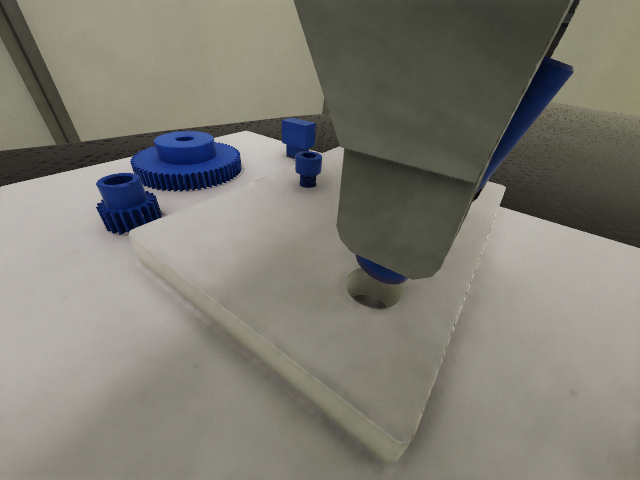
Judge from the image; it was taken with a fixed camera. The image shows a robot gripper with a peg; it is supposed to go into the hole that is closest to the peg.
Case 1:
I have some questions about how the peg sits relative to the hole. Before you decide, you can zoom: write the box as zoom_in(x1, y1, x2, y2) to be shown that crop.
zoom_in(330, 230, 450, 350)
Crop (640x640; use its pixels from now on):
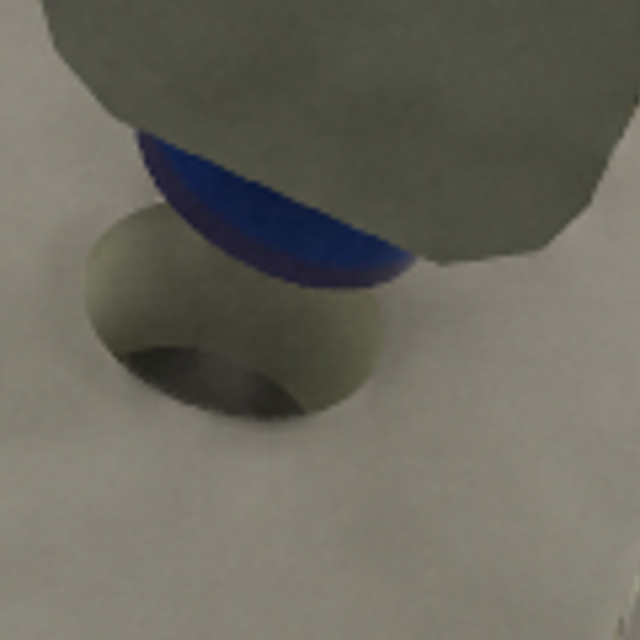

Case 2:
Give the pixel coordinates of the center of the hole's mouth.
(231, 297)

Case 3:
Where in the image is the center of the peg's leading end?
(281, 164)

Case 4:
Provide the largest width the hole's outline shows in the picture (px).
305 px

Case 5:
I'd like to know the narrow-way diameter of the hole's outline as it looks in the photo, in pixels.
209 px

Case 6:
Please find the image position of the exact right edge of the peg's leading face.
(429, 231)

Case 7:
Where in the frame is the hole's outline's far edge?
(256, 204)

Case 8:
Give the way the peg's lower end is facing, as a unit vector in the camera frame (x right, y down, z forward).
[-0.25, 0.69, 0.68]

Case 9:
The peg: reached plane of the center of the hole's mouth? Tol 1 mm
No

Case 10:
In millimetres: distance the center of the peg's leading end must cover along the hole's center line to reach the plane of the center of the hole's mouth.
11.5 mm

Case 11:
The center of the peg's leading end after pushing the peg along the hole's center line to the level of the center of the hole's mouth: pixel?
(240, 321)

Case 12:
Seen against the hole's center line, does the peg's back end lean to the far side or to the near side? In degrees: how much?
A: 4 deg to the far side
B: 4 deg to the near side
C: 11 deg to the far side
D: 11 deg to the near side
B

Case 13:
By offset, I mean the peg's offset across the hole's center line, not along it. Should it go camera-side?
No.

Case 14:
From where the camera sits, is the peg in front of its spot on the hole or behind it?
in front
